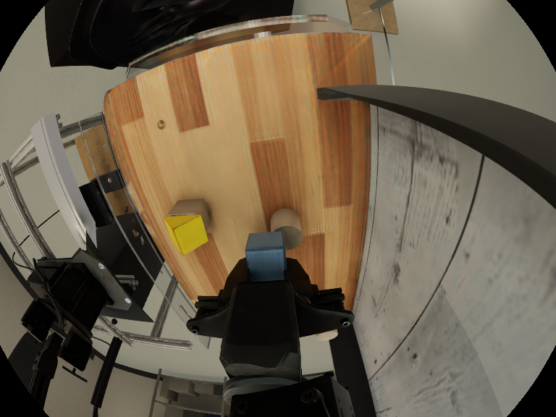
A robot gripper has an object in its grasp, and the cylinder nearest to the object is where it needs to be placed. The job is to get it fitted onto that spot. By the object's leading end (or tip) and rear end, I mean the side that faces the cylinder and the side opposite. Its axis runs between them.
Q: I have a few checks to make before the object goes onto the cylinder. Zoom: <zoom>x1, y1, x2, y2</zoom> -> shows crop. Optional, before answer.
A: <zoom>220, 200, 320, 300</zoom>
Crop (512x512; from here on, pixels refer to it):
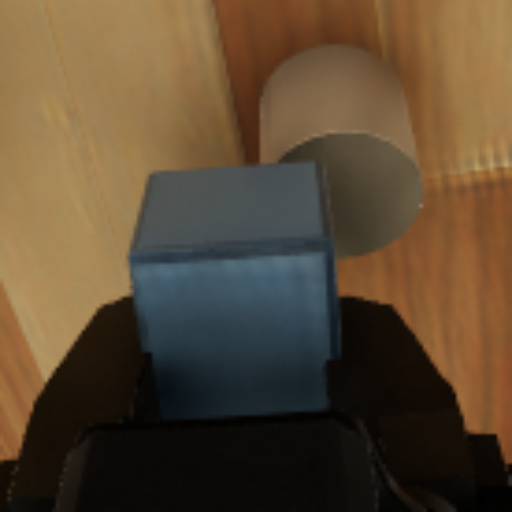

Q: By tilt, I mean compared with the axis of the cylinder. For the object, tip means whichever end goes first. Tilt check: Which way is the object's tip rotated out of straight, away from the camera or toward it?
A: The tip is rotated 13° away from the camera.

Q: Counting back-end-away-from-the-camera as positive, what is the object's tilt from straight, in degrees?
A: -13 degrees

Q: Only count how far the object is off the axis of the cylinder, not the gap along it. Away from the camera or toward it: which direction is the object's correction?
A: Toward the camera.

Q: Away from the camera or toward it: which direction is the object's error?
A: Away from the camera.

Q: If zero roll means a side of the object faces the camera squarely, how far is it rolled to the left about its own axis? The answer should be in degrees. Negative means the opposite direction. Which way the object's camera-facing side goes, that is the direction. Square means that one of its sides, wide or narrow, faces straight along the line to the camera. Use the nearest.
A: 6

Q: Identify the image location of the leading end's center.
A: (251, 326)

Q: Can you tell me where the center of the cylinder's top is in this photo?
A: (342, 199)

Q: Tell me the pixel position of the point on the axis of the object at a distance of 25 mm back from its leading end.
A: (250, 414)

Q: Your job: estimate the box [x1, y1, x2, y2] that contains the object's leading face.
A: [146, 156, 343, 468]

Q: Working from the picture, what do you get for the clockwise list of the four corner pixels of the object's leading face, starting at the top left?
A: (146, 168), (324, 156), (343, 459), (189, 468)

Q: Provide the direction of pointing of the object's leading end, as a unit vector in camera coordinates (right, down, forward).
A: [-0.03, -0.30, 0.95]

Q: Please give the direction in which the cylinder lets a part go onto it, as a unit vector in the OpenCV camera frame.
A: [-0.04, -0.50, 0.86]

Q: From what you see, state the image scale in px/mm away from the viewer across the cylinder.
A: 4.5

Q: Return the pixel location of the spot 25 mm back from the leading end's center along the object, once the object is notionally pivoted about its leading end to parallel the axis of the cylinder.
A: (252, 441)

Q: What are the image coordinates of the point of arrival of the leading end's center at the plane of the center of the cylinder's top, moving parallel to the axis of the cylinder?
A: (251, 258)

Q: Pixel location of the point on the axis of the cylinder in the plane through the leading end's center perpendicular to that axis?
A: (350, 266)
